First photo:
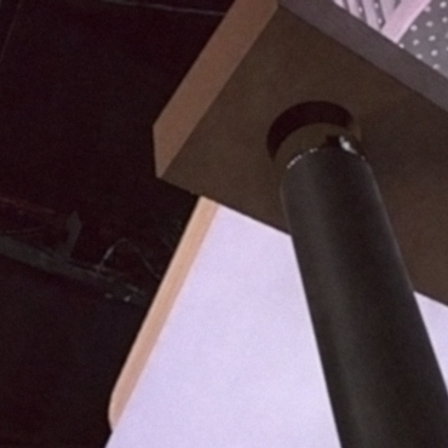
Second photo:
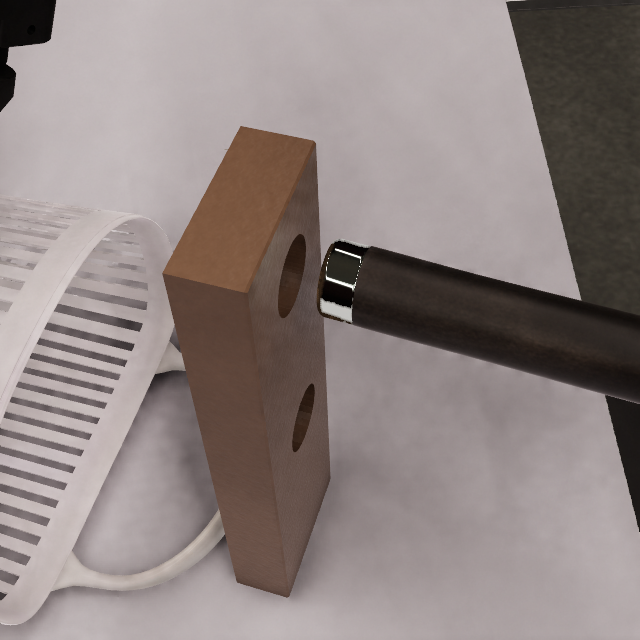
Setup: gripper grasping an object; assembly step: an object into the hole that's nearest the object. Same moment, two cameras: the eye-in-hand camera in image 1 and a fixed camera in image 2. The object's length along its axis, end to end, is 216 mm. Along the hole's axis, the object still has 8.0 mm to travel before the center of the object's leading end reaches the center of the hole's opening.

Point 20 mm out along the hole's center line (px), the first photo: (329, 202)
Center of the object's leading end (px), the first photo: (318, 158)
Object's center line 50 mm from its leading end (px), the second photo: (539, 327)
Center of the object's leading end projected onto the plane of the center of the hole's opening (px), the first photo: (312, 134)
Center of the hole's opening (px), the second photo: (292, 276)
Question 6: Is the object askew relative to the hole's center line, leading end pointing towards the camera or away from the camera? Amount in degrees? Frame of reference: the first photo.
Towards, 1 deg
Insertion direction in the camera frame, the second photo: [-0.95, -0.23, 0.21]
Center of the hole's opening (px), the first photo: (313, 141)
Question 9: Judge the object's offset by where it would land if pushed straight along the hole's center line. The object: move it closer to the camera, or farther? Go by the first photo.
Farther
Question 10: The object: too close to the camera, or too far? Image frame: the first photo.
Too close
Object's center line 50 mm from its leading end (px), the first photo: (365, 339)
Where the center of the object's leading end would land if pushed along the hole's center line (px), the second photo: (293, 268)
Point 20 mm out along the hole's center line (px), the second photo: (374, 295)
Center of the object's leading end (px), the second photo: (326, 276)
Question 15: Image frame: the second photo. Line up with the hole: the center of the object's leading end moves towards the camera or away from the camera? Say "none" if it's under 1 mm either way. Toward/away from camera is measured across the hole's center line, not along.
none
